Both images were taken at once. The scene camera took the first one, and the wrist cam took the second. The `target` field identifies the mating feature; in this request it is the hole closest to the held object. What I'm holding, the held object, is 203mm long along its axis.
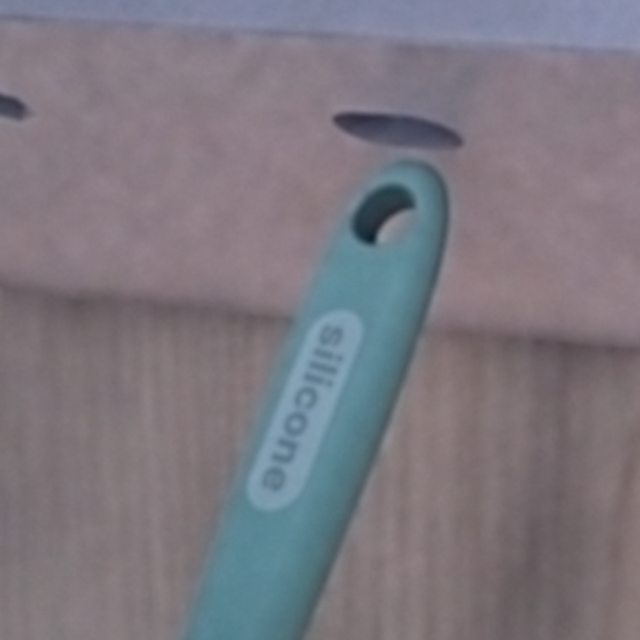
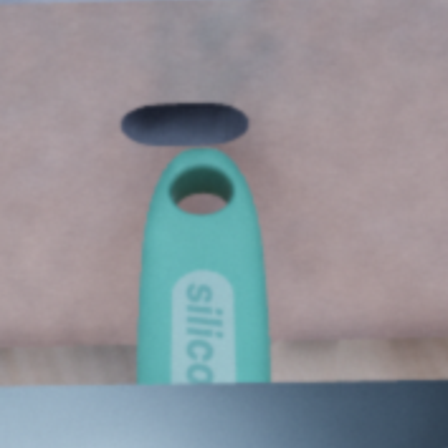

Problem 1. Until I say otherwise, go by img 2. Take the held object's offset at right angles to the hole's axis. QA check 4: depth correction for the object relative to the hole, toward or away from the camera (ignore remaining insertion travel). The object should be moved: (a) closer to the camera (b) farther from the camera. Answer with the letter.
a
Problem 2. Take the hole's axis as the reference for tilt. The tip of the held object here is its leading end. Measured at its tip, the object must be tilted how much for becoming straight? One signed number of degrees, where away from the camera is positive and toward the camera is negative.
-6°
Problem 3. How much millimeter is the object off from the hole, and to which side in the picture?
2.0 mm to the right
